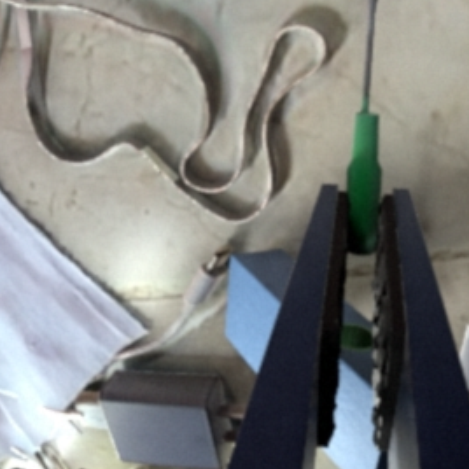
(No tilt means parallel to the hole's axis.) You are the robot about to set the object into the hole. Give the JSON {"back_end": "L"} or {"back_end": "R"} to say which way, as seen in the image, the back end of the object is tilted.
{"back_end": "L"}
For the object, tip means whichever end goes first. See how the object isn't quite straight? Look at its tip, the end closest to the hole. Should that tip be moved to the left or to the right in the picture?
Left
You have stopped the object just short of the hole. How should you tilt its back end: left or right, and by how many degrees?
Right, 6.6°
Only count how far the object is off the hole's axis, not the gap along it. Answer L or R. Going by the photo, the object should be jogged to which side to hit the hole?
R
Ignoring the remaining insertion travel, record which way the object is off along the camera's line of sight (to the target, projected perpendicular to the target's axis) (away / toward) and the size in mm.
Toward, 5.8 mm
